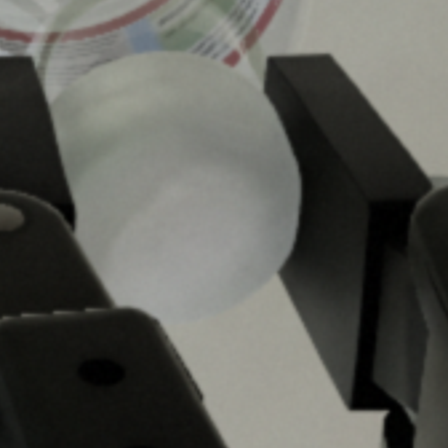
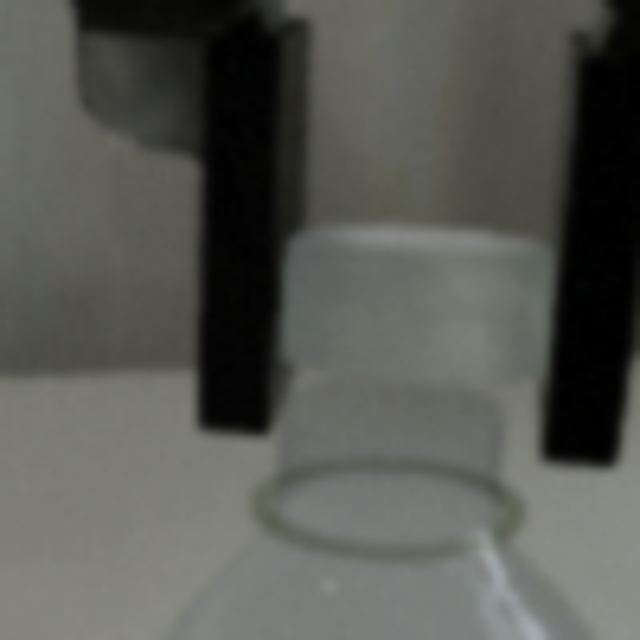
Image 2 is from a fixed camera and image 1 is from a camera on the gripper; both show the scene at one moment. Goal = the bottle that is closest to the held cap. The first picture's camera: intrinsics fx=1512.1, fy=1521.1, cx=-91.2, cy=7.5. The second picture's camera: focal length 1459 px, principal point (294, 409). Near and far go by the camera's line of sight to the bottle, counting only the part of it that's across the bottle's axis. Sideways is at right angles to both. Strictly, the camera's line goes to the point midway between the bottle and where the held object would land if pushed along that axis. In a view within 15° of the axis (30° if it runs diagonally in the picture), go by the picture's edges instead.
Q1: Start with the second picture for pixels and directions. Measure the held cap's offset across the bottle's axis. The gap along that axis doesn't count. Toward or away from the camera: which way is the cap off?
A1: Away from the camera

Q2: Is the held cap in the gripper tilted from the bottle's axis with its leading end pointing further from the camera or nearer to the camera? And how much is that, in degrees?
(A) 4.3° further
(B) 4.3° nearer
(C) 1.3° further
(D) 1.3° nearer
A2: B

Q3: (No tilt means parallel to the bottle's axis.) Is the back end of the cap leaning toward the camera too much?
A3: No
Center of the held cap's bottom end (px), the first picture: (153, 163)
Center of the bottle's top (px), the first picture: (165, 122)
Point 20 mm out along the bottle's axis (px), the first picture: (207, 214)
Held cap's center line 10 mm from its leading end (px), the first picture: (170, 217)
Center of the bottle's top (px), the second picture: (391, 406)
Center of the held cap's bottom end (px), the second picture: (415, 357)
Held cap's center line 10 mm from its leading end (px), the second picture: (421, 257)
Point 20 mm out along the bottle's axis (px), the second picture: (397, 206)
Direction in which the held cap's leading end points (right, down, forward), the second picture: [-0.04, 0.97, 0.22]
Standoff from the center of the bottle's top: 4 mm
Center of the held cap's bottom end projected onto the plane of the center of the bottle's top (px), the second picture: (413, 399)
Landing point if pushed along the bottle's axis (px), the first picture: (145, 144)

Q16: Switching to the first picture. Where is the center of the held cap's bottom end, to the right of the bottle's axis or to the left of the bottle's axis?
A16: Left

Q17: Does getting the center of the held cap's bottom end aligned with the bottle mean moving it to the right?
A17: Yes

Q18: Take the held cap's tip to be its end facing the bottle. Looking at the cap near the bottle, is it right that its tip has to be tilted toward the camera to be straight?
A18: No

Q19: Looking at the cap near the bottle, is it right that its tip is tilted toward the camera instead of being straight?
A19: Yes
